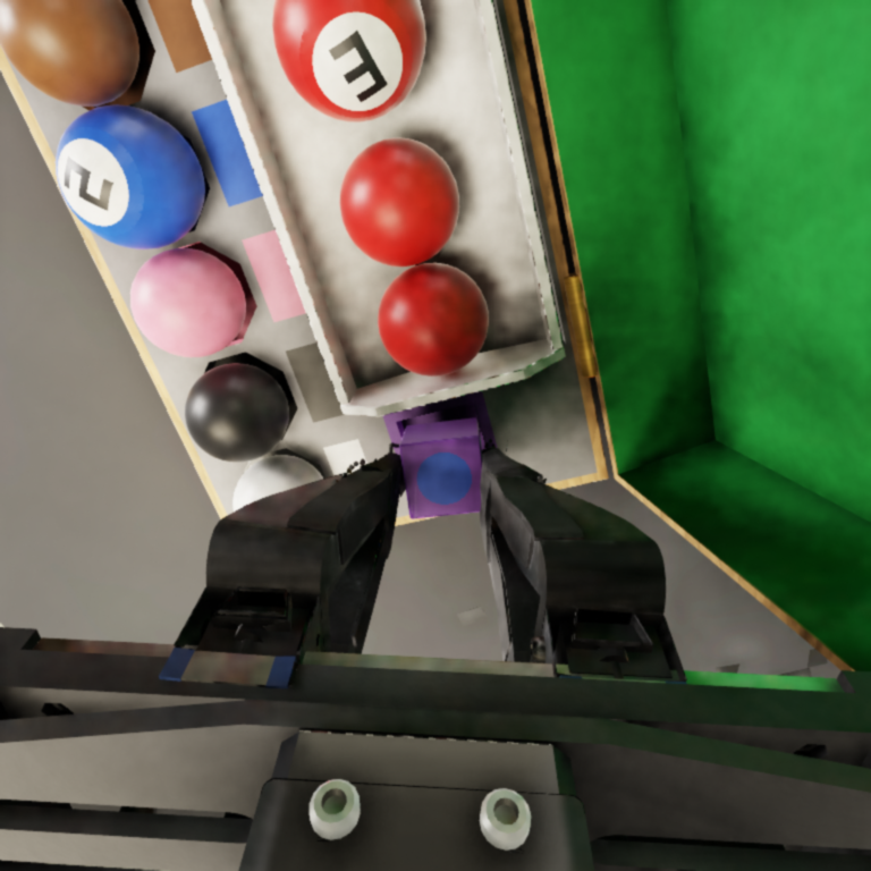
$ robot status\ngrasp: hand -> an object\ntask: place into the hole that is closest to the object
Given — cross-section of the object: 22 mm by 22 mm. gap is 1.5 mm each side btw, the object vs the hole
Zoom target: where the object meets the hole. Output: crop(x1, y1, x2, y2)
crop(360, 350, 570, 560)
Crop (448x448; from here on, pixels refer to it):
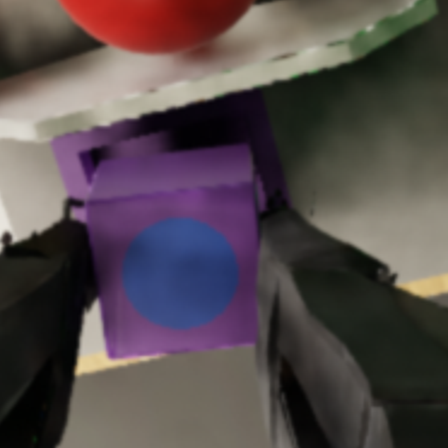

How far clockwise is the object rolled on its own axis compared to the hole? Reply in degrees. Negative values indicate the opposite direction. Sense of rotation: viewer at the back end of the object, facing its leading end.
7

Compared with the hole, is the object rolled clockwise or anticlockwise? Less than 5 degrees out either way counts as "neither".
Clockwise

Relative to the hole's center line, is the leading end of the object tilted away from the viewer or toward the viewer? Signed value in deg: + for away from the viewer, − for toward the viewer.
8

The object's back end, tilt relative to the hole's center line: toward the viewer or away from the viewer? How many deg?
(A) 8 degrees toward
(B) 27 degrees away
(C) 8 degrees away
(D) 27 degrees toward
A

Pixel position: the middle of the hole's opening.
[181, 208]

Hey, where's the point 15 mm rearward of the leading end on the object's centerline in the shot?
[181, 256]

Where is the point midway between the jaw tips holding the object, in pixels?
[179, 223]

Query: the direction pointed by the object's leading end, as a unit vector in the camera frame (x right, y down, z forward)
[0.03, -0.25, 0.97]

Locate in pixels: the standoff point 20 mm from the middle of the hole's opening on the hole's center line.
[176, 269]

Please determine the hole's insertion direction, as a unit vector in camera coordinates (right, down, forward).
[0.05, -0.39, 0.92]

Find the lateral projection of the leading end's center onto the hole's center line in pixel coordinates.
[180, 224]

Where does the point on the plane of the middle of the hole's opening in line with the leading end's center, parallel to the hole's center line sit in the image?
[183, 208]

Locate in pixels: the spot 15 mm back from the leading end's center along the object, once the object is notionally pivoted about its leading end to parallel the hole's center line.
[179, 271]
